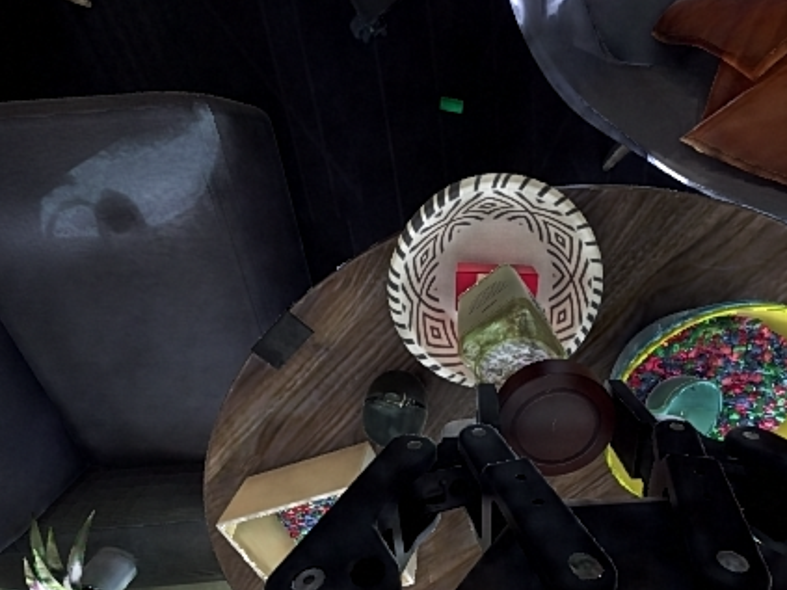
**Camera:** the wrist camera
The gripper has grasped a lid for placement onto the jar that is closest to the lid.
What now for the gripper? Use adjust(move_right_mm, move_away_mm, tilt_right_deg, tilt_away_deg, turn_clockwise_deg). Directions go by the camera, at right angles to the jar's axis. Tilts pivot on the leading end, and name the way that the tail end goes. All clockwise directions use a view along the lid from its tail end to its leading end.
adjust(-8.1, -3.7, 0, 0, 0)
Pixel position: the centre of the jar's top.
(518, 377)
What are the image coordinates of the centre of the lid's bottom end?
(549, 411)
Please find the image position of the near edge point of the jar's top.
(506, 339)
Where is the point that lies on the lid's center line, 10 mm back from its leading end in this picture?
(554, 425)
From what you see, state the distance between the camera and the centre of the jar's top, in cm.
19.0 cm
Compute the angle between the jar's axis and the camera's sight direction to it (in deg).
28 deg
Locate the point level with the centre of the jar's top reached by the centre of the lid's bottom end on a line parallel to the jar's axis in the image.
(538, 379)
